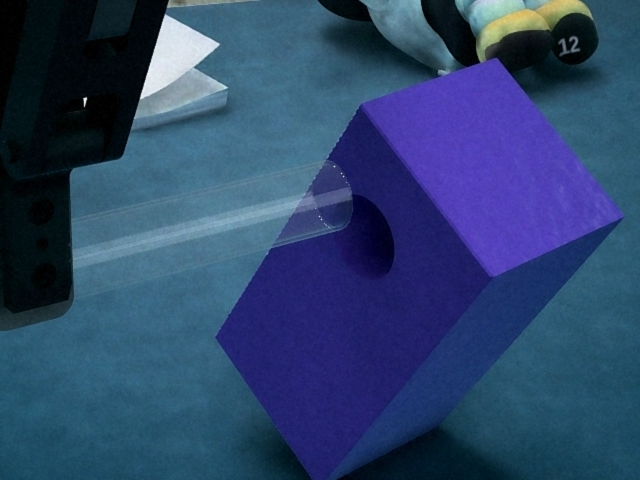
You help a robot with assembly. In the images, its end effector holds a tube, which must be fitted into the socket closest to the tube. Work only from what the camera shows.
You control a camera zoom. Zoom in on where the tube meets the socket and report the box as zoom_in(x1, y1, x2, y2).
zoom_in(150, 0, 490, 340)
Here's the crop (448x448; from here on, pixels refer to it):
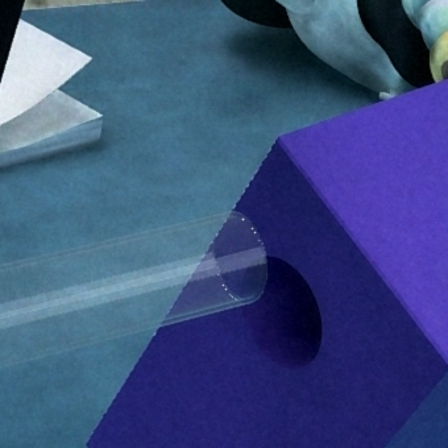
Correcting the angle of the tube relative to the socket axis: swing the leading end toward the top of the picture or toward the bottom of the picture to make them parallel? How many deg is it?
up, 6°
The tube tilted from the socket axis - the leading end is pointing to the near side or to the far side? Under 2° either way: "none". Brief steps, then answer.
If it were straight, the tube would be seen about 52° from end-on
It's seen about 56° from end-on
Its back end leans 56 - 52 = 4° to the far side, so its leading end points to the near side
So: near side
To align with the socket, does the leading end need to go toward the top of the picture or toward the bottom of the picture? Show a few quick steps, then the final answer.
Leading end at [240, 257], socket at [280, 312]
Gap along the axis ≈ 7.1 mm
Pushed straight in, it lands at [264, 247]
Its miss has a component of 66.4 px toward the top of the picture
Scale that way ≈ 4.74 px/mm
Offset = 66.4 / 4.74 = 14.0 mm
So: down
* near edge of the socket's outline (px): [315, 299]
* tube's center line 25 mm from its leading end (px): [140, 281]
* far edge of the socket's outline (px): [246, 325]
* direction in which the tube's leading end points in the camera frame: [0.81, -0.22, 0.54]
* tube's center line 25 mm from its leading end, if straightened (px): [149, 291]
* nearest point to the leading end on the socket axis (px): [256, 322]
